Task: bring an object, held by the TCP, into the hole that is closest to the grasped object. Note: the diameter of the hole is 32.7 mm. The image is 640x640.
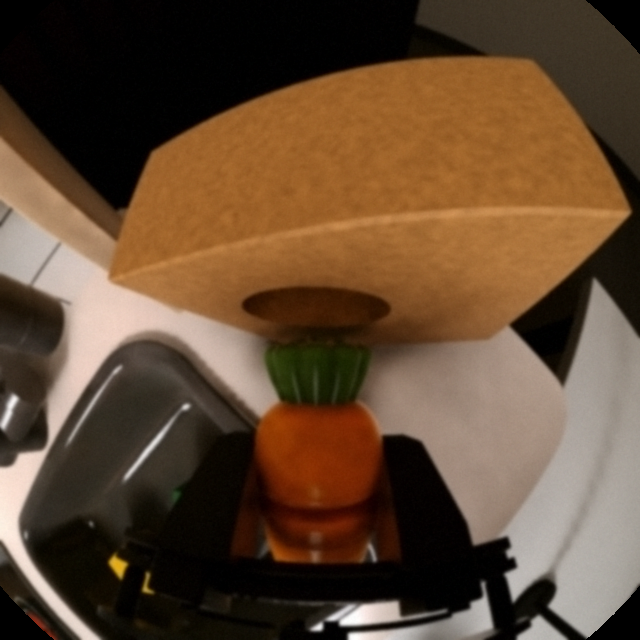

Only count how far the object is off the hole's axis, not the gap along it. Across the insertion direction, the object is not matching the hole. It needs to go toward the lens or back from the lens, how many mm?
Toward the lens, 21.0 mm.
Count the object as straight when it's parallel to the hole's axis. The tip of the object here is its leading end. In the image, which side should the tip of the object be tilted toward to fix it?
Right
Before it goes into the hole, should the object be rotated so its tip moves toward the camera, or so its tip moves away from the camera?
It should be rotated so its tip moves away from the camera.
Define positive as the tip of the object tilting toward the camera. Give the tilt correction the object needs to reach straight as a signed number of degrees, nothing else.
-4
